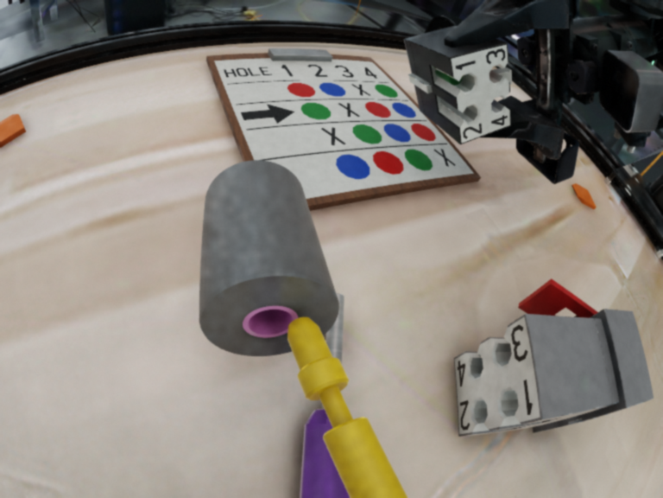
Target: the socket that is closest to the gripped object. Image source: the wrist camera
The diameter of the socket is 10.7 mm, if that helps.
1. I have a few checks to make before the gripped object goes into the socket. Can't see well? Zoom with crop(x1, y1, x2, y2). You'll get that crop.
crop(180, 270, 400, 490)
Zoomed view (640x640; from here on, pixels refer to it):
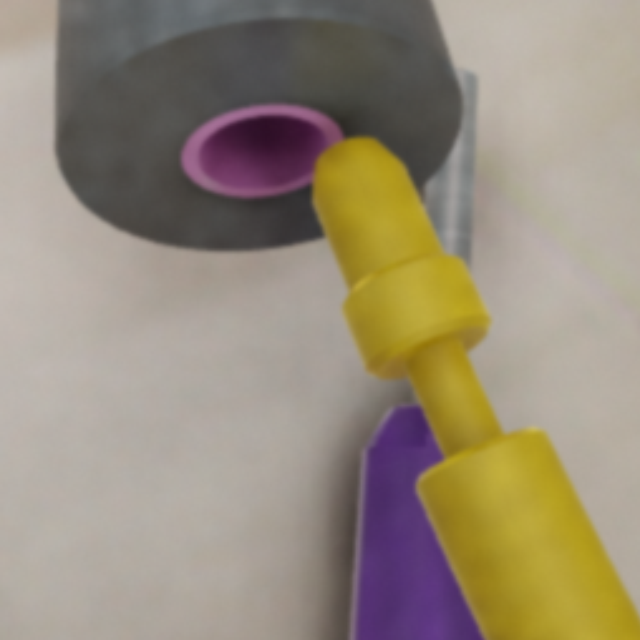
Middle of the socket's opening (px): x=263, y=154
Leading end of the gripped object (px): x=346, y=154
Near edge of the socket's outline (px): x=254, y=116
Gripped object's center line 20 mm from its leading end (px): x=446, y=385
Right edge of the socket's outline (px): x=328, y=142
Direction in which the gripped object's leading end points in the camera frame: [-0.39, -0.70, 0.60]
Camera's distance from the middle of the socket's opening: 7.9 cm
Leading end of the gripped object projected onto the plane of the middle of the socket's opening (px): x=340, y=126
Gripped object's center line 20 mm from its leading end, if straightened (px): x=402, y=392

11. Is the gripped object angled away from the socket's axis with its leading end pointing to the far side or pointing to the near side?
Near side

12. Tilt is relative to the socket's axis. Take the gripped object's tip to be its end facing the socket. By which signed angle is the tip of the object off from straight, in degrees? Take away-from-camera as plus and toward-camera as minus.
-4°

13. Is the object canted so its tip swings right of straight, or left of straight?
Left
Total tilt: 10 degrees
